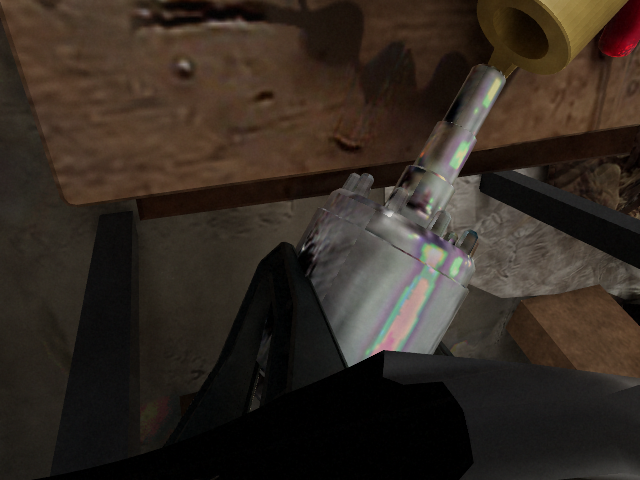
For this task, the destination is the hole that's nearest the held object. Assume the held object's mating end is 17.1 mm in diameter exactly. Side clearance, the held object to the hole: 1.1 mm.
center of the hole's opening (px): (519, 34)
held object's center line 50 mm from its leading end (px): (411, 212)
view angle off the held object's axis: 65.1 deg
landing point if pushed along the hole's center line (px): (512, 48)
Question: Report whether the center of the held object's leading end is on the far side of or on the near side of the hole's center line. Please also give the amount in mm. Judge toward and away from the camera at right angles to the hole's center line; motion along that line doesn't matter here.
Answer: far side, 8.6 mm
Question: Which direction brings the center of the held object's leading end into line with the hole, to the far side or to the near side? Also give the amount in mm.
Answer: near side, 8.6 mm
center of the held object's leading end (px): (490, 73)
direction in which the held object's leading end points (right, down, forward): [0.49, -0.87, -0.04]
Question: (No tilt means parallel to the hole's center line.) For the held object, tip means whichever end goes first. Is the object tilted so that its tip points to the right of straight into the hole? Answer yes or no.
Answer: no
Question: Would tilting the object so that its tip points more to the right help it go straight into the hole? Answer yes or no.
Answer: yes
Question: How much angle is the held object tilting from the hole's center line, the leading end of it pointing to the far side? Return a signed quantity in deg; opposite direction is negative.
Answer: 1.9
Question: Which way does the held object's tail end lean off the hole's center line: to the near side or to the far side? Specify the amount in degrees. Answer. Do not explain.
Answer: near side, 1.9 deg
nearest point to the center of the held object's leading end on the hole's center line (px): (495, 60)
